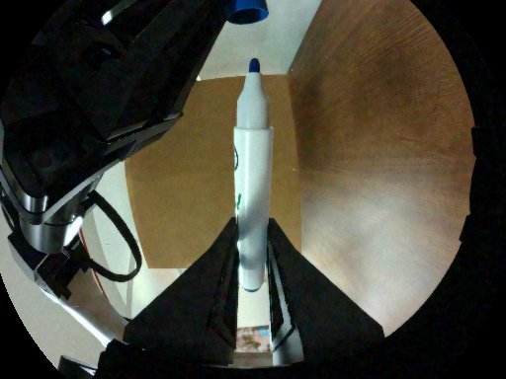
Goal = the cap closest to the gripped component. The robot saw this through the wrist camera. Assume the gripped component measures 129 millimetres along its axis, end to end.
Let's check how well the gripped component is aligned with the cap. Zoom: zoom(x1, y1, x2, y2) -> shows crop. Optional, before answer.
zoom(170, 0, 340, 170)
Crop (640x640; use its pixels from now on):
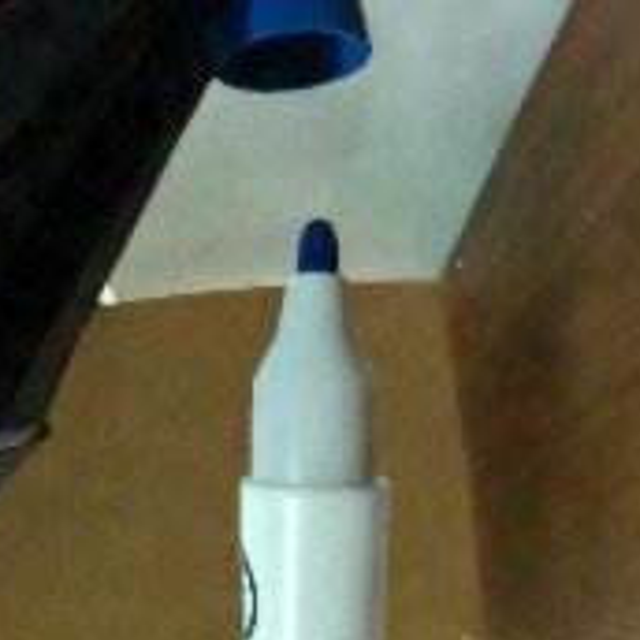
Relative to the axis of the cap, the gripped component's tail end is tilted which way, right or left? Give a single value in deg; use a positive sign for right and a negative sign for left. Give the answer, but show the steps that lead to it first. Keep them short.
Leading end at [318, 217]
30 mm back along its center line: [314, 501]
If it were straight, that would be at [360, 498]
The difference has a component of 46.2 px left
At about 9.6 px/mm, that's 46.2 / 9.6 = 4.8 mm
Its tail end leans asin(4.8 / 30) = 9° that way, so its leading end points right
So: -9
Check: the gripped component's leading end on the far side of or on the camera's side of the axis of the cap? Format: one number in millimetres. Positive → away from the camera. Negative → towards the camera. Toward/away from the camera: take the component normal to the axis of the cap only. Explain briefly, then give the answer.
Leading end at [318, 217], cap at [292, 62]
Gap along the axis ≈ 16.9 mm
Pushed straight in, it lands at [293, 76]
Its miss has a component of 14.2 px away from the camera
Scale that way ≈ 3.89 px/mm
Offset = 14.2 / 3.89 = 3.7 mm
So: 3.7
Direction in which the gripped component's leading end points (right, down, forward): [0.01, -0.89, -0.45]
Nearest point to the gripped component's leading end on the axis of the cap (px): [319, 209]
